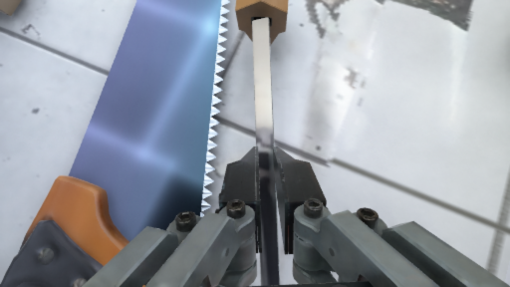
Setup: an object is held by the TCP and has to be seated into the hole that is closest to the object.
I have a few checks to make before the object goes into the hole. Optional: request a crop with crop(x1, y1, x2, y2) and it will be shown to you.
crop(220, 0, 320, 100)
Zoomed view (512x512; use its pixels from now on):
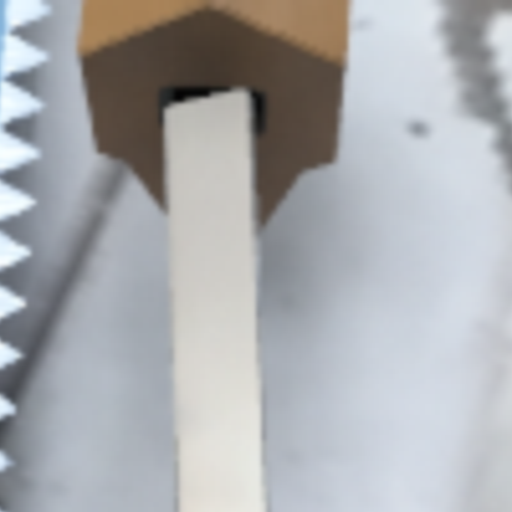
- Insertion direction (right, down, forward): [0.09, -0.98, 0.20]

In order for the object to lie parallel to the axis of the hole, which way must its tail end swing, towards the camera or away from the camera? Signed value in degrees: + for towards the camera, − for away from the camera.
2
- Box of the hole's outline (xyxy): [161, 86, 262, 136]
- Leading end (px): [208, 110]
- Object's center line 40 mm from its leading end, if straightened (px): [177, 447]
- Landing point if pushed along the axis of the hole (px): [212, 74]
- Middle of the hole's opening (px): [212, 112]

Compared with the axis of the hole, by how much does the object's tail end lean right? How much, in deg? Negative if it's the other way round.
7

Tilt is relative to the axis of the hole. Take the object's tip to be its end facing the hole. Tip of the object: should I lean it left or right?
Right.
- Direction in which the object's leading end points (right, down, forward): [-0.03, -0.99, 0.16]
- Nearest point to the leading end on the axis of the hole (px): [209, 146]
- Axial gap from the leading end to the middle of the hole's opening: 4.5 mm

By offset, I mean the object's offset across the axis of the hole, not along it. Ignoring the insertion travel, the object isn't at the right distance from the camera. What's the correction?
Move it farther from the camera.

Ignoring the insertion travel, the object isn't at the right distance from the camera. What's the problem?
It's too close to the camera.
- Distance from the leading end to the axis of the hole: 6.4 mm
